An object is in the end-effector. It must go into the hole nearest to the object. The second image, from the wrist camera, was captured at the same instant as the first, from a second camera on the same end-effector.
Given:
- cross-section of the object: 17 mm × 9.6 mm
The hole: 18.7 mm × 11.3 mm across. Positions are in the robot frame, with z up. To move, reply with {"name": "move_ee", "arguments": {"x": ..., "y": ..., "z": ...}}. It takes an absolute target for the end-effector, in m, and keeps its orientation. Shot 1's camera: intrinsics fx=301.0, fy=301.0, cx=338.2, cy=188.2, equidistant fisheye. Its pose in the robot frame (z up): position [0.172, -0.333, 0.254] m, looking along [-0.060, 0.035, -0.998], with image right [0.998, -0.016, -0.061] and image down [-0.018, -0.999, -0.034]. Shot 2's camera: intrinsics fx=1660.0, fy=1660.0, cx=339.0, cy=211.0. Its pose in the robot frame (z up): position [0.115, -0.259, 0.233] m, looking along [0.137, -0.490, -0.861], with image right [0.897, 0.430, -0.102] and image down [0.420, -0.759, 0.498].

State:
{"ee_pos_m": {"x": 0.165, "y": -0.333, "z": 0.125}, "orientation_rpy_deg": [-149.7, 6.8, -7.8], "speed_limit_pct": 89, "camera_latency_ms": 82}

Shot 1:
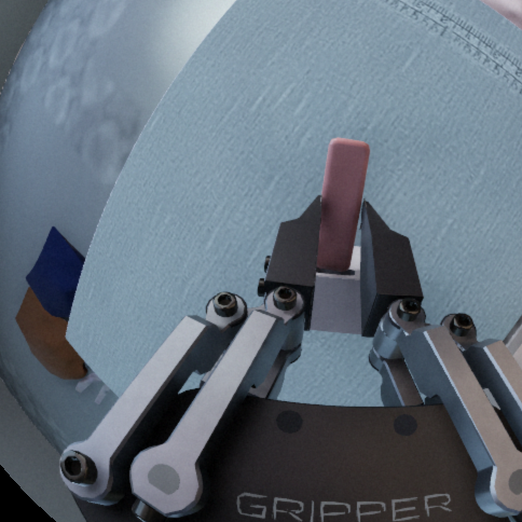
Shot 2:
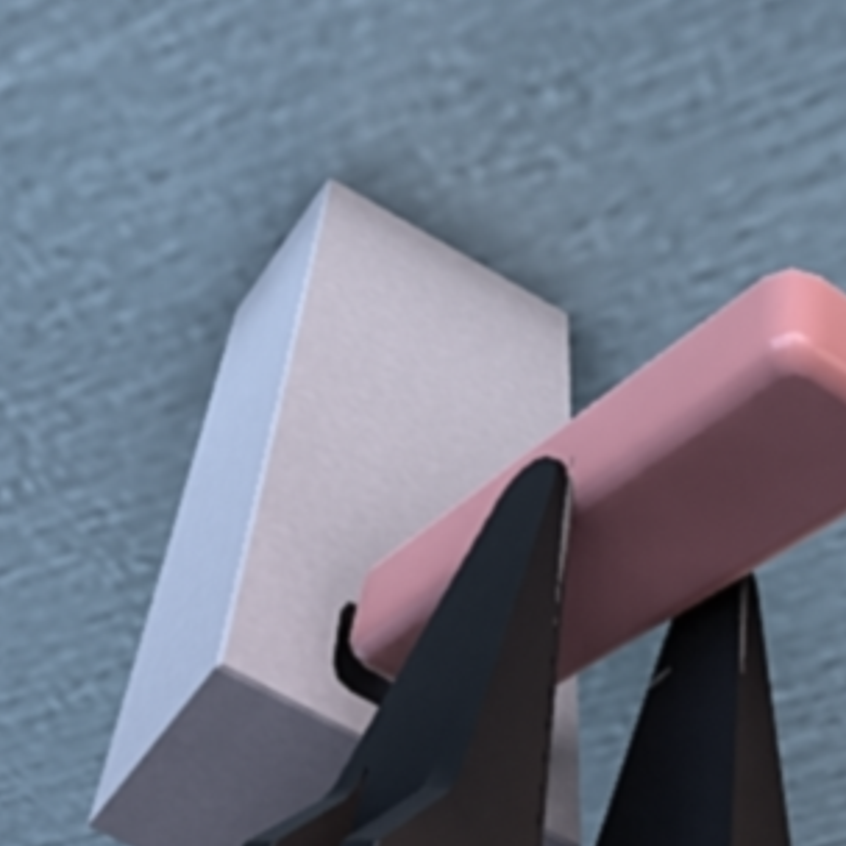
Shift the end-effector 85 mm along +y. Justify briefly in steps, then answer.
Now at {"x": 0.165, "y": -0.333, "z": 0.125}
Move by {"x": 0.000, "y": 0.085, "z": 0.000}
x: 0.165 + 0.000 = 0.165
y: -0.333 + 0.085 = -0.248
z: 0.125 + 0.000 = 0.125
Answer: {"name": "move_ee", "arguments": {"x": 0.165, "y": -0.248, "z": 0.125}}
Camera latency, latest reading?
82 ms
